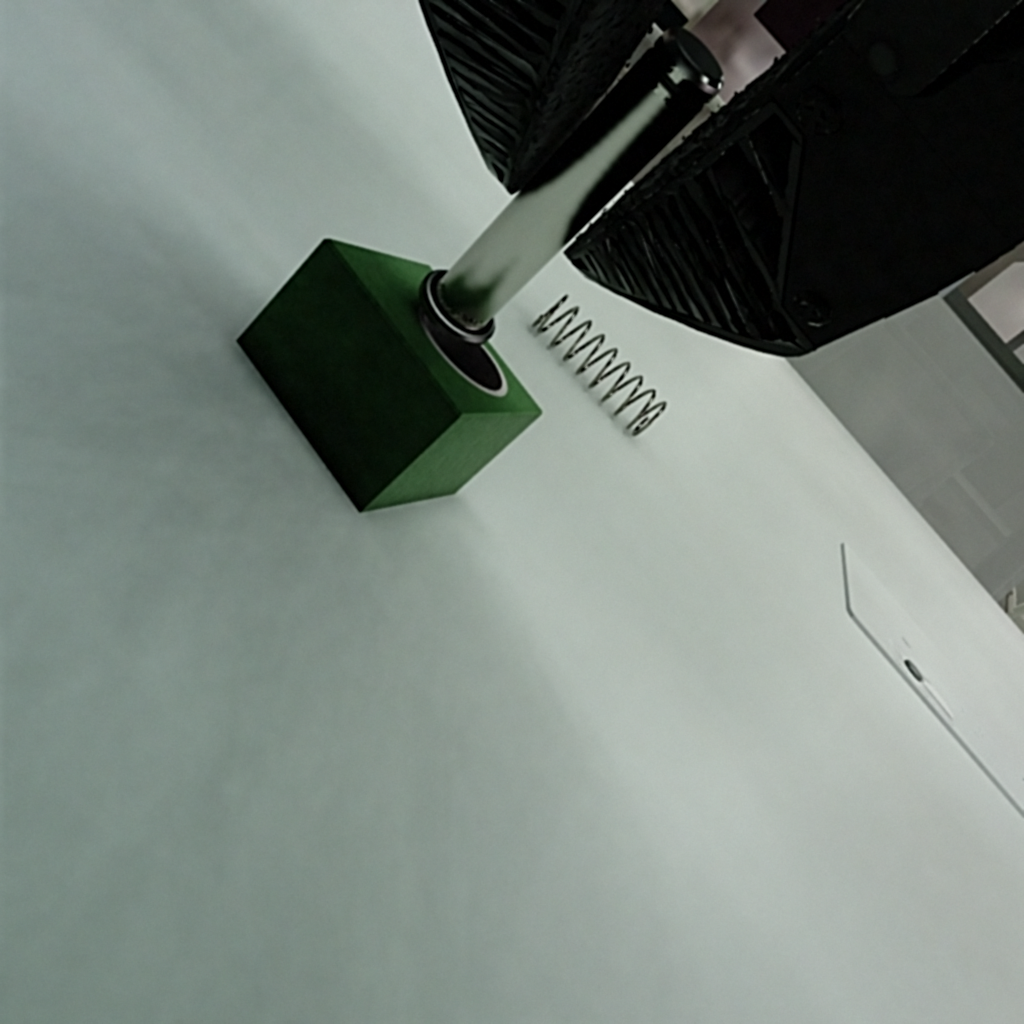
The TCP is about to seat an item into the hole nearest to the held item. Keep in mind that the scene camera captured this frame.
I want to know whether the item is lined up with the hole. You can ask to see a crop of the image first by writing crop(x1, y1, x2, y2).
crop(320, 30, 770, 480)
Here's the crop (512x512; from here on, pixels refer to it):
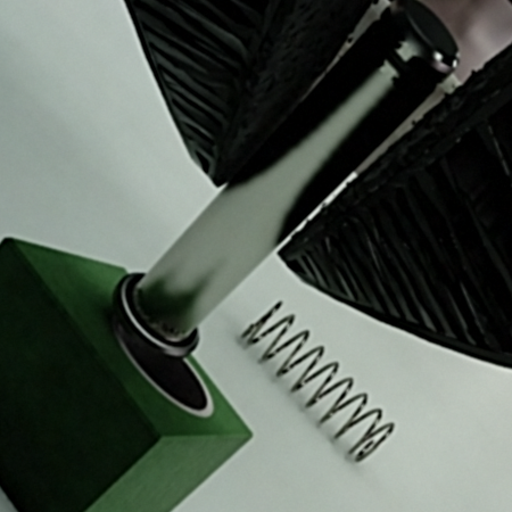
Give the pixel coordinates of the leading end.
(153, 320)
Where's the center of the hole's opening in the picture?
(164, 364)
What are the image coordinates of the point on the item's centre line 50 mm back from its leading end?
(386, 75)
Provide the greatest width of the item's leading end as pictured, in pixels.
101 px
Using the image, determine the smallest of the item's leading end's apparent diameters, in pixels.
58 px
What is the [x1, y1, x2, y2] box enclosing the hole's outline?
[118, 319, 207, 410]
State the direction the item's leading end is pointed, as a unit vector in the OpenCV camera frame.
[-0.60, 0.45, 0.66]
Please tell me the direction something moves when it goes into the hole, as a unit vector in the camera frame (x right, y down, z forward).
[-0.70, 0.61, 0.38]
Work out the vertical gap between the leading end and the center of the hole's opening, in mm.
4 mm
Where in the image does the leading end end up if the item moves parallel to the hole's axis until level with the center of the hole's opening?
(137, 335)
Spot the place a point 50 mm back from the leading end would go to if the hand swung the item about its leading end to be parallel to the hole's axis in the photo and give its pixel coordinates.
(405, 62)
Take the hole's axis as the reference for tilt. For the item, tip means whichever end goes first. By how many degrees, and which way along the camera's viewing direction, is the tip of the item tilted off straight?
19° away from the camera
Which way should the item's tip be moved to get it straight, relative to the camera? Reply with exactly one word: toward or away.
toward
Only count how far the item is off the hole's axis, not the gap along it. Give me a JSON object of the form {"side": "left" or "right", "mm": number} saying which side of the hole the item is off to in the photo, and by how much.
{"side": "left", "mm": 6}
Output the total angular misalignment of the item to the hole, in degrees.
19°
